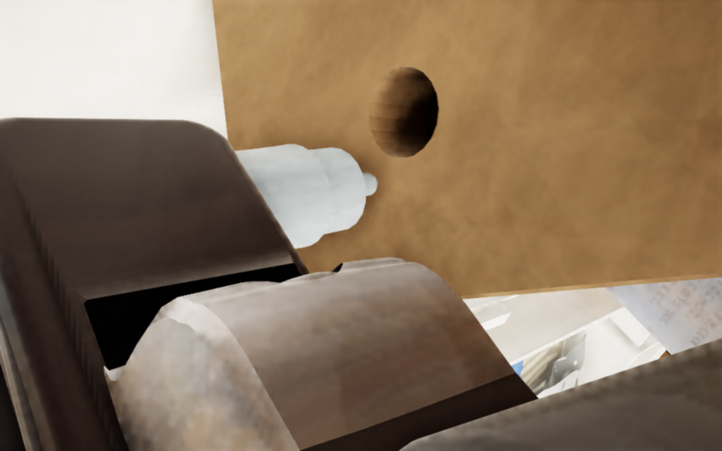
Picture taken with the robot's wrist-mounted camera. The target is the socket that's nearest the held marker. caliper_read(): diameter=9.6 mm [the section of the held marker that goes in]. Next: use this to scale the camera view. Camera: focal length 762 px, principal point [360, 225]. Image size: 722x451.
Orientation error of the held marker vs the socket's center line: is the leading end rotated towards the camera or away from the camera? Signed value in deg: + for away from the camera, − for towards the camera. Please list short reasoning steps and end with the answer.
Leading end at [373, 183]
10 mm back along its center line: [314, 192]
If it were straight, that would be at [313, 182]
The difference has a component of 1.0 px towards the camera
At about 6.07 px/mm, that's 1.0 / 6.07 = 0.2 mm
Its tail end leans asin(0.2 / 10) = 1° that way, so its leading end points away from the camera
Final answer: 1
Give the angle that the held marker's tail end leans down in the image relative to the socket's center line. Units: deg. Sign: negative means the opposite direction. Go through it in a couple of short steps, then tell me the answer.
Leading end at [373, 183]
10 mm back along its center line: [314, 192]
If it were straight, that would be at [313, 182]
The difference has a component of 9.8 px down in the image
At about 8.89 px/mm, that's 9.8 / 8.89 = 1.1 mm
Its tail end leans asin(1.1 / 10) = 6° that way, so its leading end points up in the image
Final answer: 6
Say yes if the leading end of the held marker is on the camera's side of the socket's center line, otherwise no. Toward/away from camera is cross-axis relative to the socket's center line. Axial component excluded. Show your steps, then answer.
Leading end at [373, 183], socket at [402, 112]
Gap along the axis ≈ 2.2 mm
Pushed straight in, it lands at [386, 183]
Its miss has a component of 12.2 px away from the camera
Scale that way ≈ 6.14 px/mm
Offset = 12.2 / 6.14 = 2.0 mm
Final answer: No
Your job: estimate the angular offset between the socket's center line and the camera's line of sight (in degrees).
41 degrees
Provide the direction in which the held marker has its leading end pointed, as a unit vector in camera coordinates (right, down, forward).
[0.68, -0.15, 0.72]
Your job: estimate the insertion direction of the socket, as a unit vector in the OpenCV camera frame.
[0.69, -0.04, 0.72]
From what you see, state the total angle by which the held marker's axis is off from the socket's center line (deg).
6 degrees
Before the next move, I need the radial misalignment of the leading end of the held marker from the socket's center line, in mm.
8.9 mm
